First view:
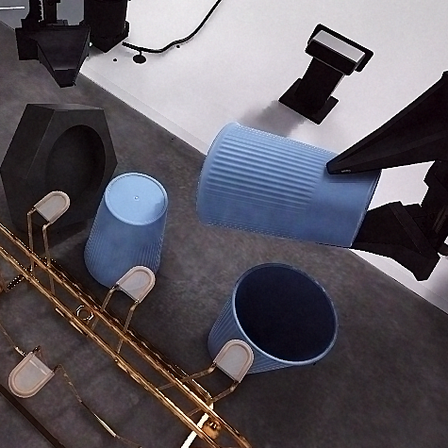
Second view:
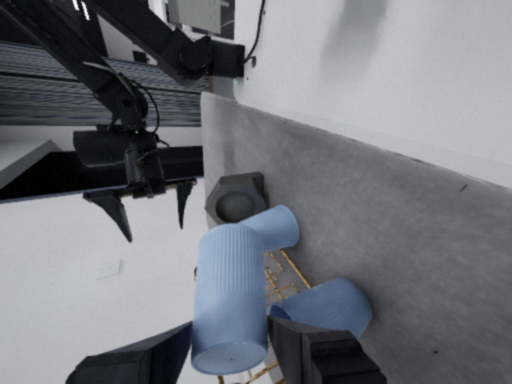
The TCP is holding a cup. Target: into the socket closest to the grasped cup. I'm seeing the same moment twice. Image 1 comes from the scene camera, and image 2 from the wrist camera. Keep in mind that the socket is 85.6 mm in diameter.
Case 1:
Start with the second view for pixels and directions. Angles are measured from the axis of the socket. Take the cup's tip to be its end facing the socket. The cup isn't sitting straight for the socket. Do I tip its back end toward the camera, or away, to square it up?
Away
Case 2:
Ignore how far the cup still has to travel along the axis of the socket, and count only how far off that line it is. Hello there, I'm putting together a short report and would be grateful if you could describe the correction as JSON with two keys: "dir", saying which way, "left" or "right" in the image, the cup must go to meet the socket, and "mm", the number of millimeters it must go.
{"dir": "right", "mm": 7.0}
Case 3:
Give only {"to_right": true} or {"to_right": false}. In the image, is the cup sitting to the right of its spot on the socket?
{"to_right": false}
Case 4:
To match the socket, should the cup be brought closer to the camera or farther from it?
Farther
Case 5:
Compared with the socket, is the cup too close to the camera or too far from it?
Too close
